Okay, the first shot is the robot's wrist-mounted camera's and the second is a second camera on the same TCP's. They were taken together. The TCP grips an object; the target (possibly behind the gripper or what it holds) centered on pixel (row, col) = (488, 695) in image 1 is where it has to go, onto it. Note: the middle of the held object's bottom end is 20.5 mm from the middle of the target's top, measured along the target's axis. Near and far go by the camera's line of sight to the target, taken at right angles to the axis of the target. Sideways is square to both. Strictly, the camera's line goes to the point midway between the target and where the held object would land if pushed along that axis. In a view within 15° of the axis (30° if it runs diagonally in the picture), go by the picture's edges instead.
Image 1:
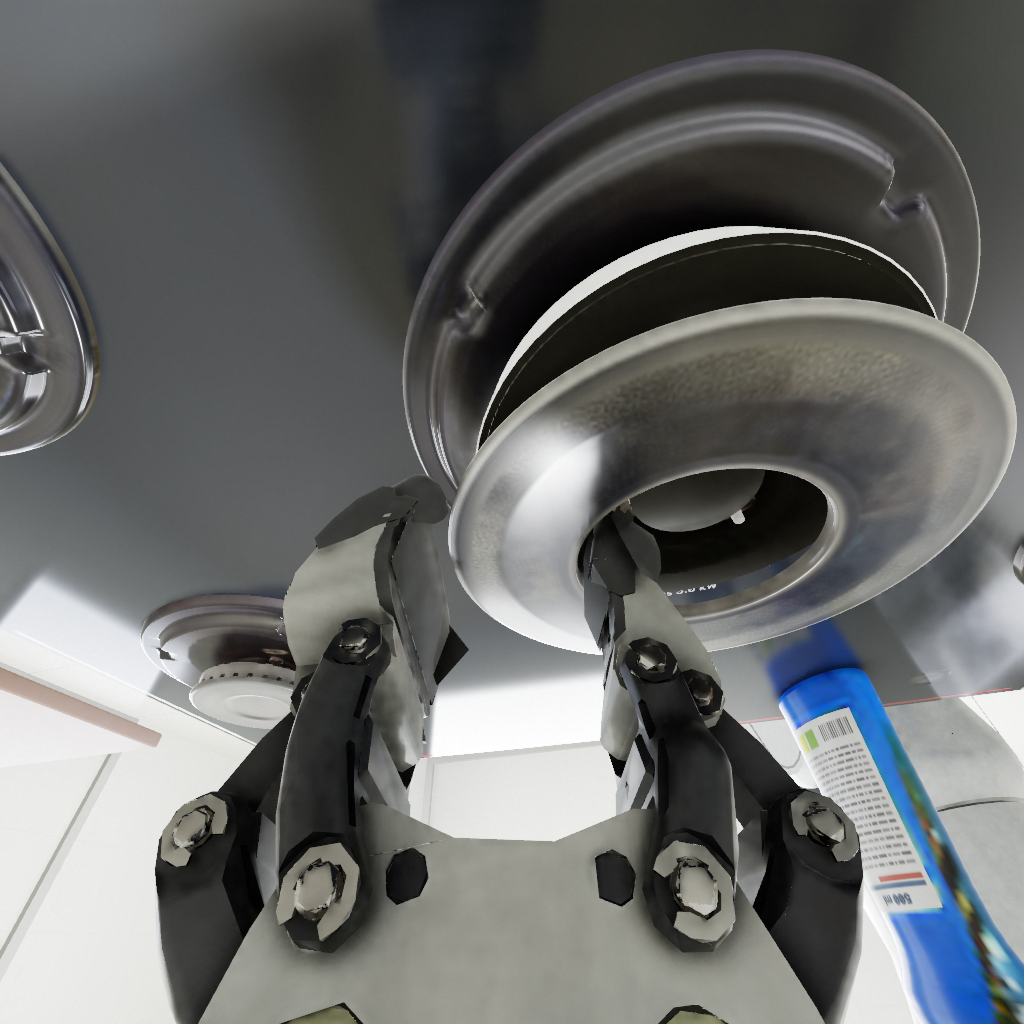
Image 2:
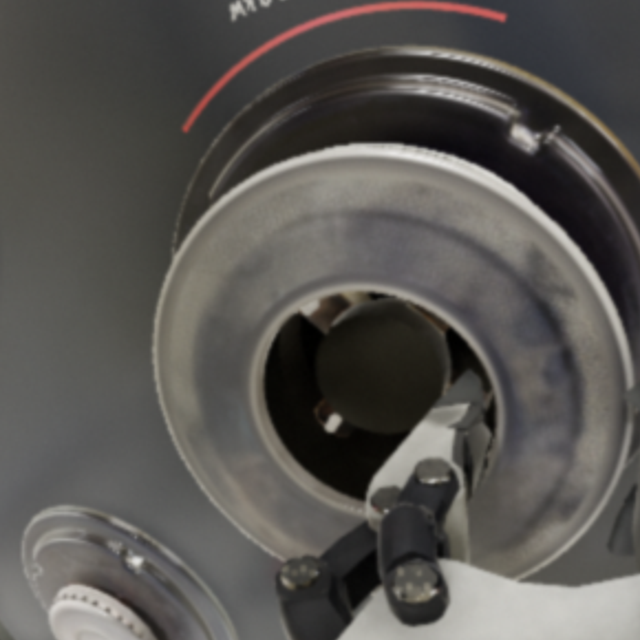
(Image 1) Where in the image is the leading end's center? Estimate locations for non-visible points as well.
[694, 545]
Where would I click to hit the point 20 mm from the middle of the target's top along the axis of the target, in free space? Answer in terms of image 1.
[717, 537]
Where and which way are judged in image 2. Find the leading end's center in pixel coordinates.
[376, 404]
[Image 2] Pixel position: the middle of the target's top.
[377, 376]
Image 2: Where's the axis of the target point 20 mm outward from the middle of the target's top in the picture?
[356, 410]
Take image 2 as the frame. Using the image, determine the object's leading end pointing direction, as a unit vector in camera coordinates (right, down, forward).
[0.16, -0.47, 0.87]
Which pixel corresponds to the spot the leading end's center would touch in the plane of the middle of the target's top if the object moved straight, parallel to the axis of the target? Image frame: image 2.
[395, 370]
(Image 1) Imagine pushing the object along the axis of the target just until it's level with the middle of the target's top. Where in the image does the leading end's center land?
[674, 494]
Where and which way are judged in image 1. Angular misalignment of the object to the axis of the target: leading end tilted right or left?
Right
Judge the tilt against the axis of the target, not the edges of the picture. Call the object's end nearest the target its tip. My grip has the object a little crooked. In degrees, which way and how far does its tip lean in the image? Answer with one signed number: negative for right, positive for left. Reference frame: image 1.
-2°
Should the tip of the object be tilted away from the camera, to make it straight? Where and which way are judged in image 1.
Yes
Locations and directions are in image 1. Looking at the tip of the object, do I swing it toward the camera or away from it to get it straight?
Away
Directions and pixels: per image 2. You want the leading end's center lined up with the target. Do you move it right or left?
Left
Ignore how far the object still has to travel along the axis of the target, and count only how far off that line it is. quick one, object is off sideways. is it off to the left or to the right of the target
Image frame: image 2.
to the right
